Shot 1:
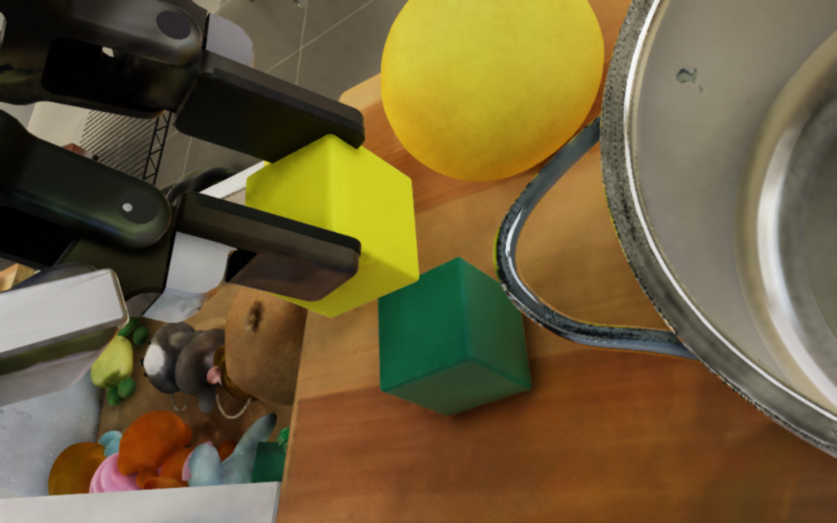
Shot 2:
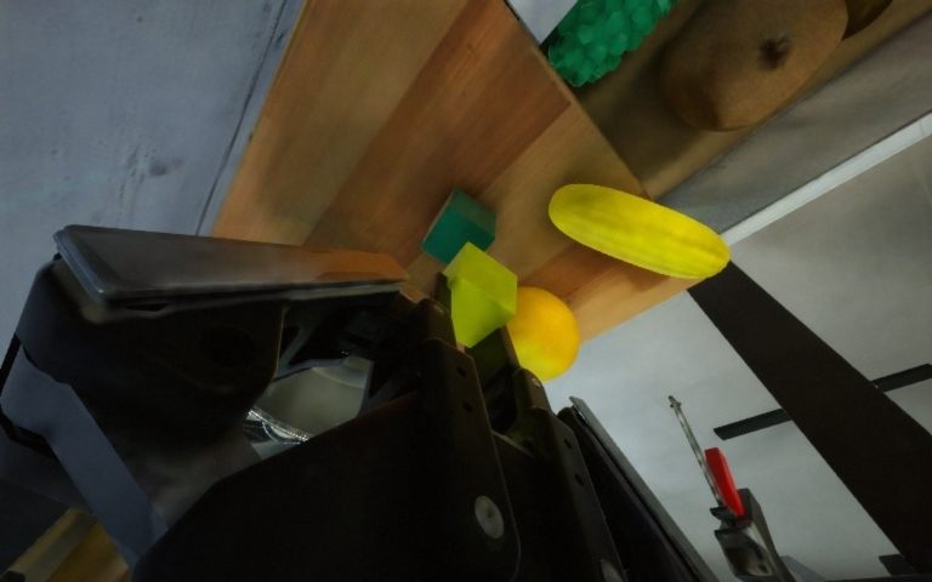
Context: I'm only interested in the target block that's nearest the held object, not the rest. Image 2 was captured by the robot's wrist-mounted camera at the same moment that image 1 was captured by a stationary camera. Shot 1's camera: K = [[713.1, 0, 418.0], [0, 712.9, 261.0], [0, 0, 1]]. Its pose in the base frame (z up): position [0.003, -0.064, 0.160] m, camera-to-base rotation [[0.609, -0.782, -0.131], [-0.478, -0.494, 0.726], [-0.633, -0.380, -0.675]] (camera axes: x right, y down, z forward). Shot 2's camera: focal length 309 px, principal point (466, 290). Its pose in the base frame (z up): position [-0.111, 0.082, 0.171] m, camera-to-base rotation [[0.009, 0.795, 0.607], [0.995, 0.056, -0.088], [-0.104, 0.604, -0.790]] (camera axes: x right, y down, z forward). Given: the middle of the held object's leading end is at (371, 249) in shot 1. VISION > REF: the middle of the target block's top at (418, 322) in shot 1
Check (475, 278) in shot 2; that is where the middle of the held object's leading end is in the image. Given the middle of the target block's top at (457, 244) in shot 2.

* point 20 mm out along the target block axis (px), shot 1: (365, 296)
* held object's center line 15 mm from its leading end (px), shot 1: (329, 227)
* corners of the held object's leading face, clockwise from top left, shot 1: (329, 221), (413, 177), (421, 281), (331, 320)
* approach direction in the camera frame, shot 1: [0.63, 0.38, 0.67]
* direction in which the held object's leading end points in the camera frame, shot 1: [0.62, 0.34, 0.71]
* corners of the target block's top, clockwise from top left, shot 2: (447, 206), (496, 238), (464, 276), (419, 248)
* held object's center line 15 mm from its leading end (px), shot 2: (471, 296)
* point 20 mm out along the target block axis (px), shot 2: (451, 264)
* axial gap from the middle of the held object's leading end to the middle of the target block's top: 18.2 mm
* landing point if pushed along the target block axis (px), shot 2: (478, 258)
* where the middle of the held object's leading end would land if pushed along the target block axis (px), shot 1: (417, 275)
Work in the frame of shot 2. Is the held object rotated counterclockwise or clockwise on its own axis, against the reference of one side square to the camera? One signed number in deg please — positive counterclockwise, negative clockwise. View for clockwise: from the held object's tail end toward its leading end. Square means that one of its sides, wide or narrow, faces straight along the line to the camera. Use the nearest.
-25
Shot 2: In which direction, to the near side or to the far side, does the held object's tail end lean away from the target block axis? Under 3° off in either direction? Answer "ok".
ok
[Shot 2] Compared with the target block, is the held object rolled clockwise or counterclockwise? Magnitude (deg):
clockwise, 1°
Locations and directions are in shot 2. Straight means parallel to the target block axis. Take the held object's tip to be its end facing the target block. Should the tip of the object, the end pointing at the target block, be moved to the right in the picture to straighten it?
No
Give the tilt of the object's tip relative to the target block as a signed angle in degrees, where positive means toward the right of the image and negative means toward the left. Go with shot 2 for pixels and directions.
+3°
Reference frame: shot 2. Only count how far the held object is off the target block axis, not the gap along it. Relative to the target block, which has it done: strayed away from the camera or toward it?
away
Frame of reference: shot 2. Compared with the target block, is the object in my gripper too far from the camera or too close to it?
It's too far from the camera.
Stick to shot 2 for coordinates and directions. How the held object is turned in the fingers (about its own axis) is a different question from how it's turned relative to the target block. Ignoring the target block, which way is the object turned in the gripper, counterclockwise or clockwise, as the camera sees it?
It's turned counterclockwise in the gripper.
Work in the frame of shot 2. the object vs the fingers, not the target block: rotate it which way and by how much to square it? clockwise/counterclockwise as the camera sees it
clockwise, 5°
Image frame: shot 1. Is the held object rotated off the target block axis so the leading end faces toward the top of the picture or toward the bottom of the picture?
up
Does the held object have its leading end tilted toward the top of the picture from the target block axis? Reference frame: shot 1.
yes
